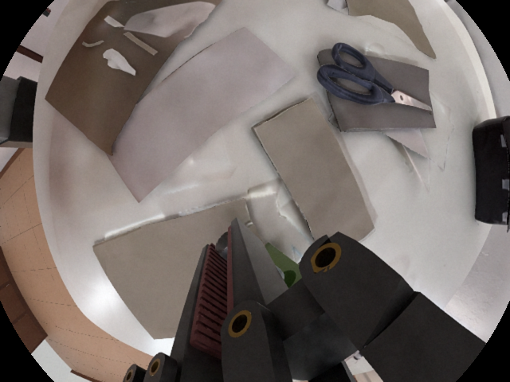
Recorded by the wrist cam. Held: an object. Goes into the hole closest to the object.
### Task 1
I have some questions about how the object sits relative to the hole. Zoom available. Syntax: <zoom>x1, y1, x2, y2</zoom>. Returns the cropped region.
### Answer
<zoom>230, 230, 330, 330</zoom>
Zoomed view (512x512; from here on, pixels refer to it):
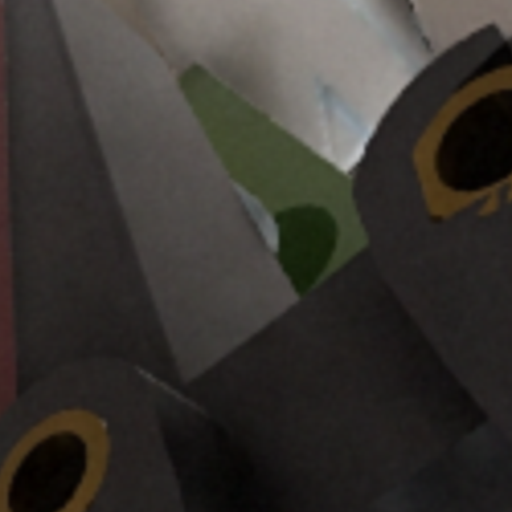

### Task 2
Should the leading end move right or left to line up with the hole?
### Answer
right

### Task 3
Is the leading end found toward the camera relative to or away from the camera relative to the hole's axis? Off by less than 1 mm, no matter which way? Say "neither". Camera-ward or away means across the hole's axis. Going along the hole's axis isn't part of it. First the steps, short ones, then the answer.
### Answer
Leading end at [237, 253], hole at [270, 264]
Gap along the axis ≈ 2.2 mm
Pushed straight in, it lands at [246, 262]
Its miss has a component of 16.6 px away from the camera
Scale that way ≈ 3.94 px/mm
Offset = 16.6 / 3.94 = 4.2 mm
So: away

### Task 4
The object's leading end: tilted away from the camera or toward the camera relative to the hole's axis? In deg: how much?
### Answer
away, 15 degrees
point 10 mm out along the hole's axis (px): [229, 220]
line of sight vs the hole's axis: 55 degrees
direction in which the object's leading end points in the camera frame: [0.62, 0.66, 0.42]
